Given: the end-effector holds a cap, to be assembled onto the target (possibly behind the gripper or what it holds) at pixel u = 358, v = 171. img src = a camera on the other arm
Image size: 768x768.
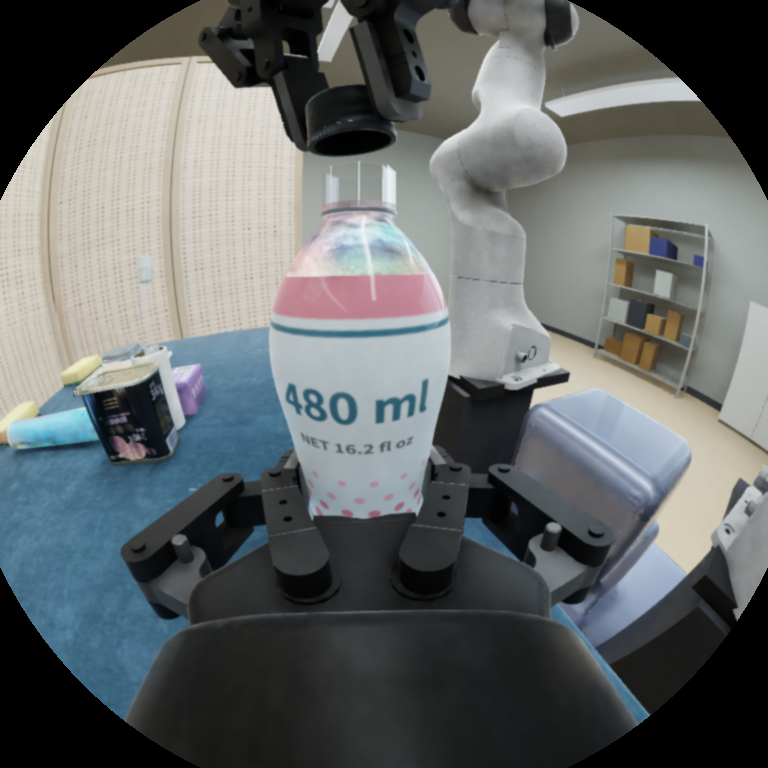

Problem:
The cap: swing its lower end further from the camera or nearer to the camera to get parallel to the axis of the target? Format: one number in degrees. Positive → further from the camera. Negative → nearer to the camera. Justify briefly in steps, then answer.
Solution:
Lower end at (352, 143)
10 mm back along its center line: (349, 120)
If it were straight, that would be at (353, 120)
The difference has a component of 0.5 px nearer to the camera
At about 1.12 px/mm, that's 0.5 / 1.12 = 0.4 mm
Its tail end leans asin(0.4 / 10) = 2° that way, so its lower end points further from the camera
Final answer: -2
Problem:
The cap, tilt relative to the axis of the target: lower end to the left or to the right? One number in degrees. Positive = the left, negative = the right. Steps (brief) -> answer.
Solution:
Lower end at (352, 143)
10 mm back along its center line: (349, 120)
If it were straight, that would be at (353, 120)
The difference has a component of 3.3 px to the left
At about 2.85 px/mm, that's 3.3 / 2.85 = 1.2 mm
Its tail end leans asin(1.2 / 10) = 7° that way, so its lower end points to the right
Final answer: -7
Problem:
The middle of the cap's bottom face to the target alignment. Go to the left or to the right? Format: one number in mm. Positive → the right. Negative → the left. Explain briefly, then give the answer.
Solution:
Lower end at (352, 143), target at (358, 171)
Gap along the axis ≈ 10.5 mm
Pushed straight on, it lands at (352, 169)
Its miss has a component of 6.8 px to the left
Scale that way ≈ 2.87 px/mm
Offset = 6.8 / 2.87 = 2.4 mm
Final answer: 2.4
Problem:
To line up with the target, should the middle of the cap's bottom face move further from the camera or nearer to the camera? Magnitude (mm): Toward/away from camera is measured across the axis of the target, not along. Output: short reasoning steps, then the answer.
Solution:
Lower end at (352, 143), target at (358, 171)
Gap along the axis ≈ 10.5 mm
Pushed straight on, it lands at (352, 169)
Its miss has a component of 1.8 px nearer to the camera
Scale that way ≈ 0.77 px/mm
Offset = 1.8 / 0.77 = 2.3 mm
Final answer: 2.3 mm further
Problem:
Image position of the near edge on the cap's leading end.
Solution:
(352, 128)
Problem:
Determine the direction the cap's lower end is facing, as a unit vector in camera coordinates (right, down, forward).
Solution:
[0.10, 0.88, 0.46]
